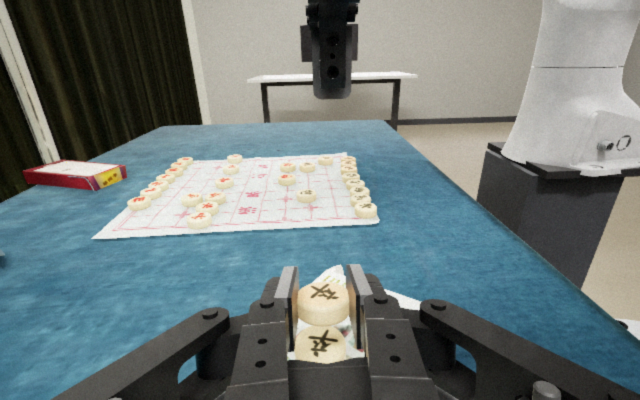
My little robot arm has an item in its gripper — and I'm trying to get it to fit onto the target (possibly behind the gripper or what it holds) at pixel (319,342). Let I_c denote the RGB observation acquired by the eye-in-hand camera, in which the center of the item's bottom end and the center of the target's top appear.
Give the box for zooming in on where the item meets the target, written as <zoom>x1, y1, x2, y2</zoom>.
<zoom>260, 260, 390, 390</zoom>
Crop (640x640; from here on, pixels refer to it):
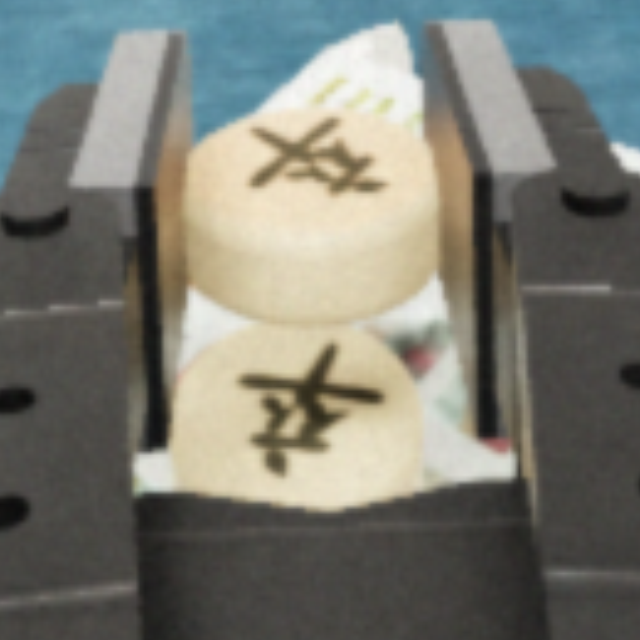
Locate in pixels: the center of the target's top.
(295, 405)
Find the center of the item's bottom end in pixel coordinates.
(312, 256)
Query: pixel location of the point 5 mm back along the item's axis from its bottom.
(311, 209)
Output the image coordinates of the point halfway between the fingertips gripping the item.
(309, 148)
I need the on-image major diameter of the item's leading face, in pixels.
264 px
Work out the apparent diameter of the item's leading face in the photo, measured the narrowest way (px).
150 px
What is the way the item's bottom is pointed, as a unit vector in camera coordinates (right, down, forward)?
[0.03, 0.97, 0.22]
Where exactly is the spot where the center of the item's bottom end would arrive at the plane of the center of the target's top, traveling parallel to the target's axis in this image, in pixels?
(316, 387)
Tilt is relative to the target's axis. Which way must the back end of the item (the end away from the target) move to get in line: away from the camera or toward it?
Toward it
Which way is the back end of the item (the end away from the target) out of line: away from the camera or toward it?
Away from the camera
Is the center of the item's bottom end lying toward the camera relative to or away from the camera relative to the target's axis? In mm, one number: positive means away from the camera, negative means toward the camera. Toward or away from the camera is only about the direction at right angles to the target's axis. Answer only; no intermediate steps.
2.2
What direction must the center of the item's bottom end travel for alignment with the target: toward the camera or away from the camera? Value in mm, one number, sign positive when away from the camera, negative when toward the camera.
-2.2
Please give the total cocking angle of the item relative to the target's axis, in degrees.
11.3 deg
